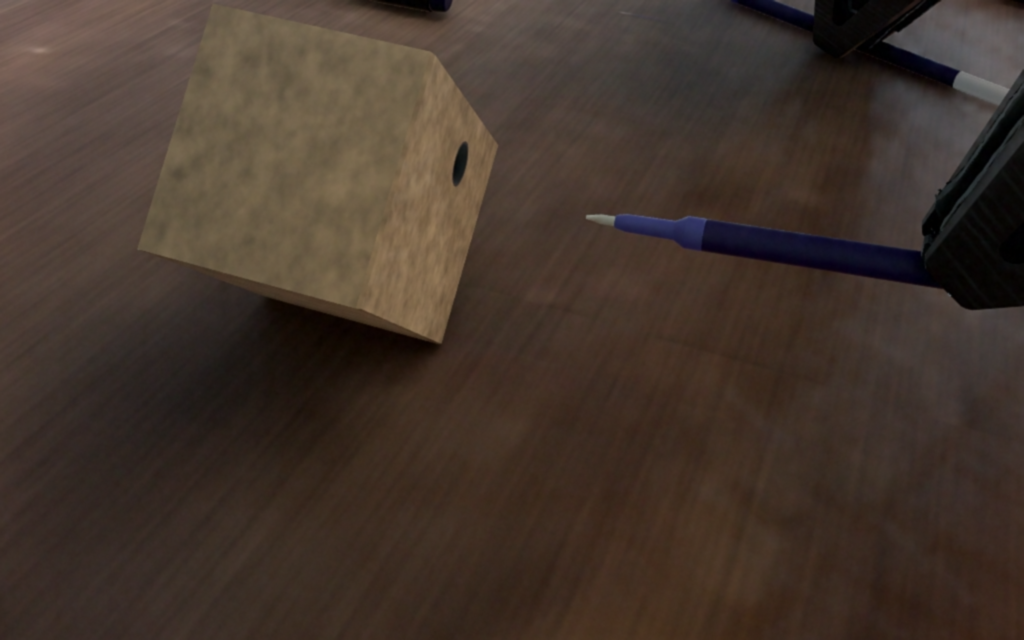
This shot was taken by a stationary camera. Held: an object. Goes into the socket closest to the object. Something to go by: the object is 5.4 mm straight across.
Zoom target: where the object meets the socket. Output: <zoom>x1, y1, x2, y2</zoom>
<zoom>420, 0, 830, 410</zoom>
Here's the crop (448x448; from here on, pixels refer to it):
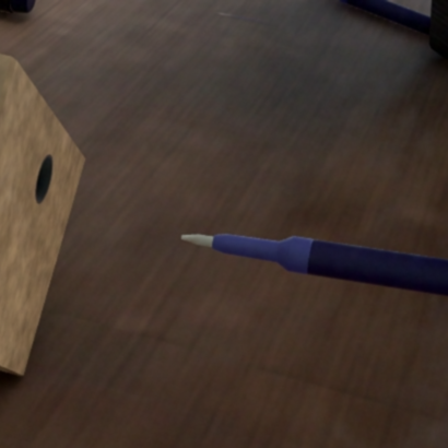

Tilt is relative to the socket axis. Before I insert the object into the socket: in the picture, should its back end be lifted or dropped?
Dropped

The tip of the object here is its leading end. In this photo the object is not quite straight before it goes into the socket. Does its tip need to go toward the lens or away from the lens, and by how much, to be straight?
Toward the lens, 3°

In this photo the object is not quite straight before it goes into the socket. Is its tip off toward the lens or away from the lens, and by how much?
Away from the lens, 3°
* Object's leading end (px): [181, 237]
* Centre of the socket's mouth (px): [44, 179]
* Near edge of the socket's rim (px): [38, 177]
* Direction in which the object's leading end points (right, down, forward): [-0.95, -0.17, 0.26]
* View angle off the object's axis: 78°
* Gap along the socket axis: 23.7 mm
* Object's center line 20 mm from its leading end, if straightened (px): [309, 268]
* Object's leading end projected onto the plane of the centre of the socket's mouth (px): [37, 201]
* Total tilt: 6°
